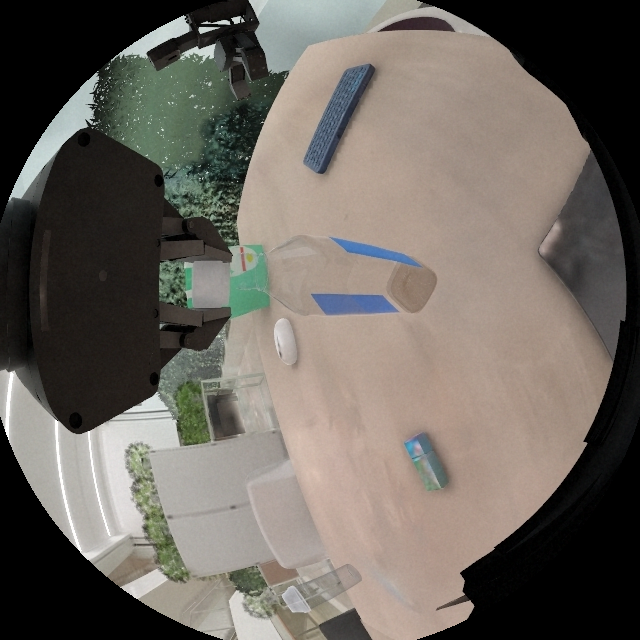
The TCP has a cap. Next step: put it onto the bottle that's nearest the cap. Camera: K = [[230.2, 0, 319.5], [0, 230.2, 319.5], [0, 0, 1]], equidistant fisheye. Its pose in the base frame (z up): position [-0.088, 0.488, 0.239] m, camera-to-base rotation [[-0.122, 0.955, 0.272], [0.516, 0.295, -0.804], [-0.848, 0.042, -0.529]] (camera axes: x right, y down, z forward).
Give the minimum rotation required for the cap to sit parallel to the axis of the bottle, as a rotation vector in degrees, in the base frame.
[-4, -1, 0]
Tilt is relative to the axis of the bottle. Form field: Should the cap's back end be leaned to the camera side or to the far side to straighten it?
The back end should be leaned 4° to the camera side.
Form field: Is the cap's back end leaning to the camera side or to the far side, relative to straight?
The back end leans 4° to the far side.
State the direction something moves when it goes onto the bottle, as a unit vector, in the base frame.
[0.00, 0.00, -1.00]
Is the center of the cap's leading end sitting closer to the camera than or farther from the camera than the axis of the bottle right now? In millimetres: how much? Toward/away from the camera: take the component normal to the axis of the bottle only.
Unclear from this view: somewhere between 15.0 mm closer and 0.0 mm. I'd look again from closer, or from another side.
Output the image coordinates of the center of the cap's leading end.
(227, 284)
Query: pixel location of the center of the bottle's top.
(239, 271)
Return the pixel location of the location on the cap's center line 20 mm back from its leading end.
(199, 284)
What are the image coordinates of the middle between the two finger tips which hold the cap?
(214, 285)
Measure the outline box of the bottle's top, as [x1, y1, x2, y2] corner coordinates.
[236, 252, 244, 289]
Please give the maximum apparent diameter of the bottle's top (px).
37 px
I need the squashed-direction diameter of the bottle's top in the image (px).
8 px
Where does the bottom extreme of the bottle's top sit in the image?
(239, 290)
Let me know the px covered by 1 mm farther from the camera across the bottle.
0.3
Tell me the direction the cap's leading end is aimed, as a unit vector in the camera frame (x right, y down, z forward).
[0.88, -0.03, 0.48]
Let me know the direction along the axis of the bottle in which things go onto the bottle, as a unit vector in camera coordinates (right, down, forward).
[0.85, -0.04, 0.53]
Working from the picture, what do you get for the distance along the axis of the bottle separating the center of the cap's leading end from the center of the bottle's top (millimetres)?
8.9 mm
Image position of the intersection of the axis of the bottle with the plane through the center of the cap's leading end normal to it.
(227, 270)
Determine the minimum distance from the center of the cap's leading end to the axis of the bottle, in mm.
9.6 mm
